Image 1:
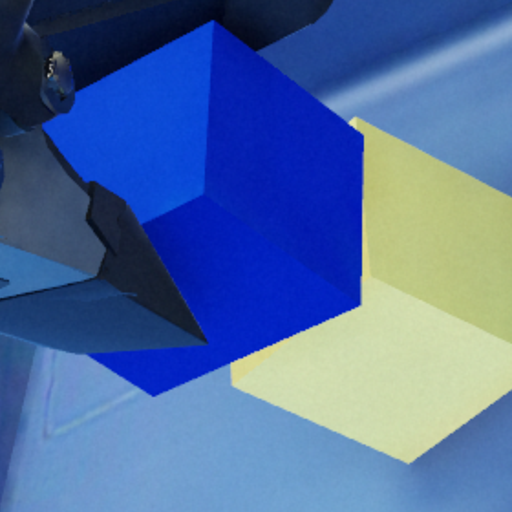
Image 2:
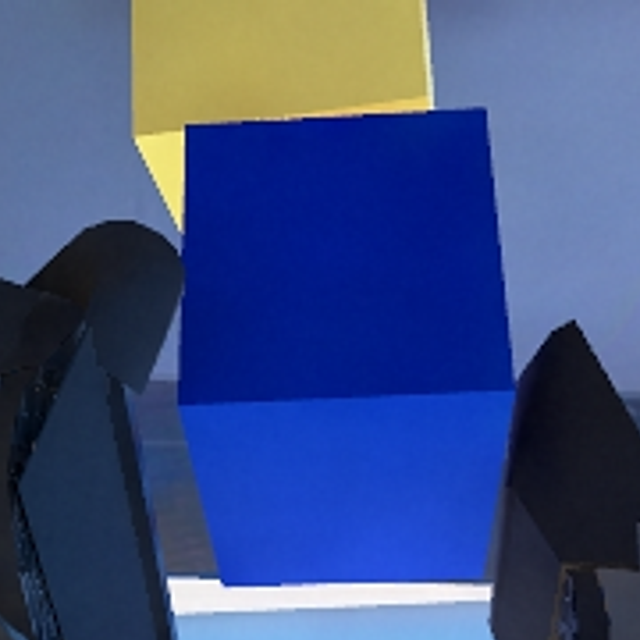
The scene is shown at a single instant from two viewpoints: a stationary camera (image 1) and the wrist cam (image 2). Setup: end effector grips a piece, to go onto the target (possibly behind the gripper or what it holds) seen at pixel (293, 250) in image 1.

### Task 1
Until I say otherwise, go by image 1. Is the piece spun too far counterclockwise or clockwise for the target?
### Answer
Clockwise
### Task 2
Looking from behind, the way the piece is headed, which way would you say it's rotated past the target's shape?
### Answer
Clockwise.
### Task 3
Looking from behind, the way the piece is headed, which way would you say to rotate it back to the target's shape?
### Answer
Counterclockwise.
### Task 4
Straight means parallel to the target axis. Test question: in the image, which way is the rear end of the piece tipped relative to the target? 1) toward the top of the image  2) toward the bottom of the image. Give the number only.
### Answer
1
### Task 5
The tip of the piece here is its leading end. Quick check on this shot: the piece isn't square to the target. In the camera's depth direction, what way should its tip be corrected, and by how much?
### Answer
Toward the camera, 7°
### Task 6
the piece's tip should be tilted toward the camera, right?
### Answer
yes
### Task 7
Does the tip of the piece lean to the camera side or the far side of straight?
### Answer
It leans to the far side, by 7°.
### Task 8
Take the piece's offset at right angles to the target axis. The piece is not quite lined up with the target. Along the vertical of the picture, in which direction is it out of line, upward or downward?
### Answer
Downward
